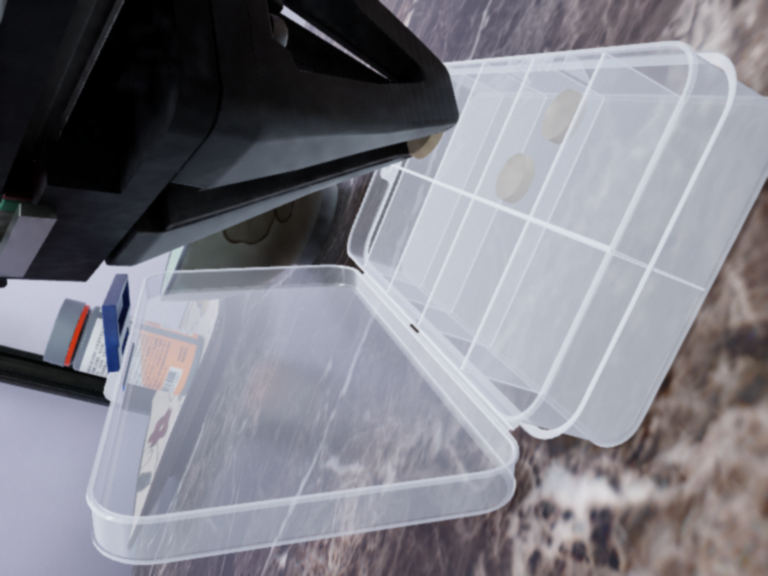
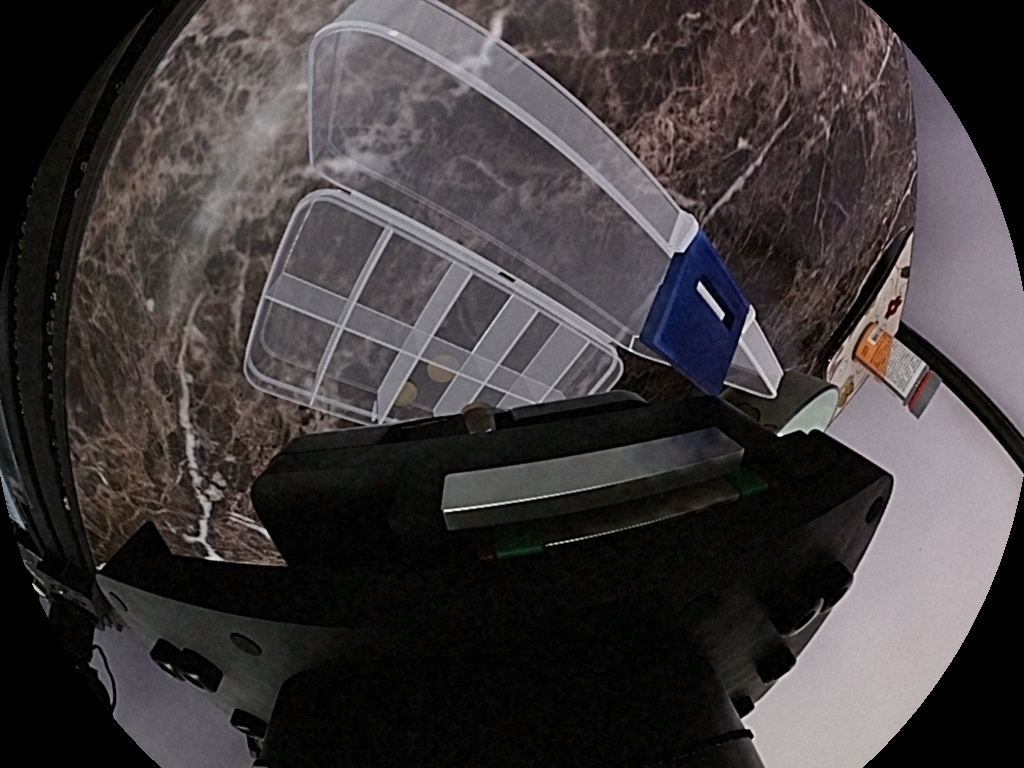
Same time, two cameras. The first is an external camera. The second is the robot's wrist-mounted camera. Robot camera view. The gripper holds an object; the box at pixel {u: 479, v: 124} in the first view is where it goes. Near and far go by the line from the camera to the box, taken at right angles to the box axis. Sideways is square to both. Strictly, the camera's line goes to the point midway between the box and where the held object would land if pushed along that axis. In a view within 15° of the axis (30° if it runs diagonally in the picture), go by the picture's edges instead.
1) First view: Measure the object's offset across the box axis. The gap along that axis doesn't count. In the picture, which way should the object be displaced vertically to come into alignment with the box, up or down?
Up

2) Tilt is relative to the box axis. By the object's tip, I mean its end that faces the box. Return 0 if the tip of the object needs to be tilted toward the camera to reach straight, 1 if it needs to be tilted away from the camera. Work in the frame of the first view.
0

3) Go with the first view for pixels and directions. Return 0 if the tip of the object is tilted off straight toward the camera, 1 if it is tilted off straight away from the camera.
1

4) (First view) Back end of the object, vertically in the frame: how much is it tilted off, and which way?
7°, up

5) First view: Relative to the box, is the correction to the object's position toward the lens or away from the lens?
Toward the lens

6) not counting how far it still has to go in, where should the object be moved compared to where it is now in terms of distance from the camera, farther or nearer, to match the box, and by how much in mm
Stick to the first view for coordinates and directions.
nearer, 14.0 mm

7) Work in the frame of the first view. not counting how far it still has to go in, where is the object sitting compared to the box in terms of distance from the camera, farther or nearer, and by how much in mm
farther, 14.0 mm
